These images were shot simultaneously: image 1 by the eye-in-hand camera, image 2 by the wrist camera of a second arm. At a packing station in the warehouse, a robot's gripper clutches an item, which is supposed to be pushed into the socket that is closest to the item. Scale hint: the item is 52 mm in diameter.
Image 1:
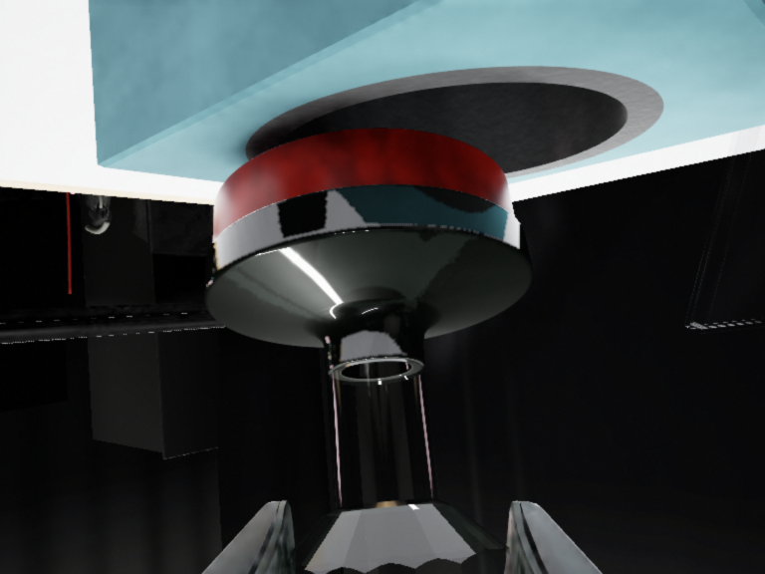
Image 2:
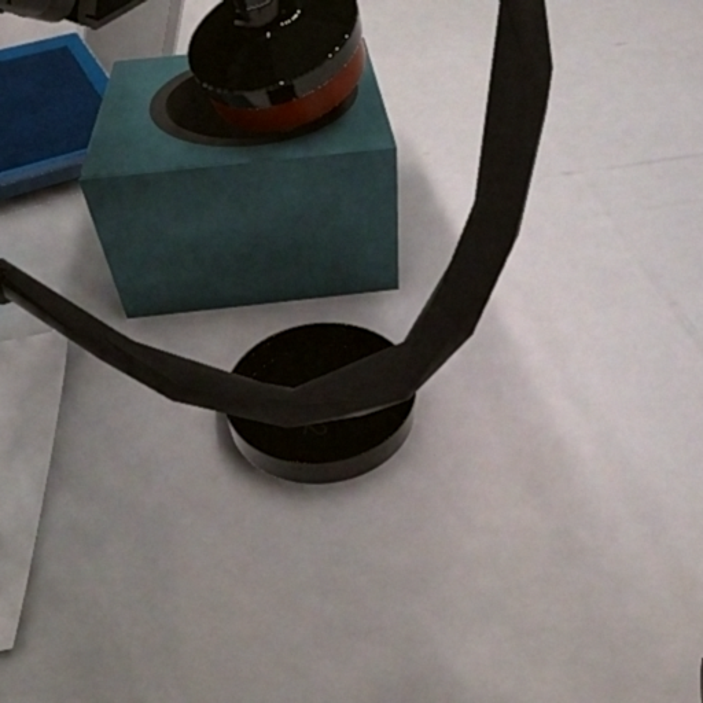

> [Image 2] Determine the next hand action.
Swing the item's tail end 13° right and 13° away from the camera, pivoting on its leading end. Move the item 11.4 mm left and 10.3 mm away from the camera. Then push it straight in.
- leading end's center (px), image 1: (363, 213)
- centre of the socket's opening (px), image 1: (448, 146)
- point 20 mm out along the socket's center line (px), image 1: (457, 262)
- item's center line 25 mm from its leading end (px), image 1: (375, 355)
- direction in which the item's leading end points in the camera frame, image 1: [-0.09, -0.93, 0.36]
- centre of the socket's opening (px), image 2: (254, 95)
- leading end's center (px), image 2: (287, 73)
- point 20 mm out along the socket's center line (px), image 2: (244, 32)
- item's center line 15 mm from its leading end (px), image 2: (271, 31)
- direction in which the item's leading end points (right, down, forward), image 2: [0.25, 0.50, 0.83]
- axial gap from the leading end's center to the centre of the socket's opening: 10.3 mm
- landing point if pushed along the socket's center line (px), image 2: (291, 105)
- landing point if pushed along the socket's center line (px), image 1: (358, 154)
